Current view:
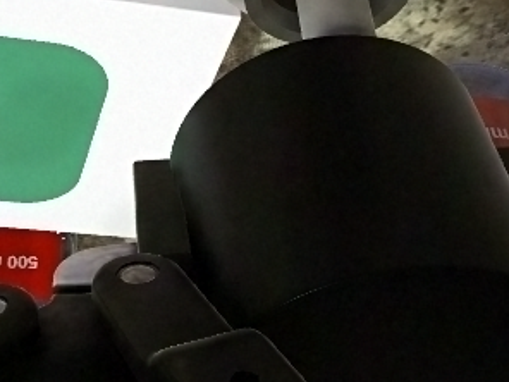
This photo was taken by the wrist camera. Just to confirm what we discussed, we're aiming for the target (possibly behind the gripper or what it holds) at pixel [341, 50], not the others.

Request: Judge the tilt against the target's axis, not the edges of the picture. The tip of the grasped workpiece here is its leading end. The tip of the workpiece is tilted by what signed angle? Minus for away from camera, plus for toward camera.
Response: -13°
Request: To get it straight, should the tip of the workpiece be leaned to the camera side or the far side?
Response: Lean it 13° to the camera side.
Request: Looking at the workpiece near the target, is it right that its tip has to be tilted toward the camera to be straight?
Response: Yes
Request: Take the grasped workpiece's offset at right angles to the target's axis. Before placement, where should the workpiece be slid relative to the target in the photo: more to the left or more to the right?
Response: It should be slid more to the right.
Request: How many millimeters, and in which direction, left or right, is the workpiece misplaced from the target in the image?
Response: 6.3 mm, left
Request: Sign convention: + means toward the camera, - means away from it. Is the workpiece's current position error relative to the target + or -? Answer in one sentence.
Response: The error is -.
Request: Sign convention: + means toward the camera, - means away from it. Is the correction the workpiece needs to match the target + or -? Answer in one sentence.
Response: The correction is +.
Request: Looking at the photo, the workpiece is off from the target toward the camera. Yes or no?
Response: No
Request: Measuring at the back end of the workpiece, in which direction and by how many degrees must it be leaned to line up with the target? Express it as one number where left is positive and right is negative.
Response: +4°
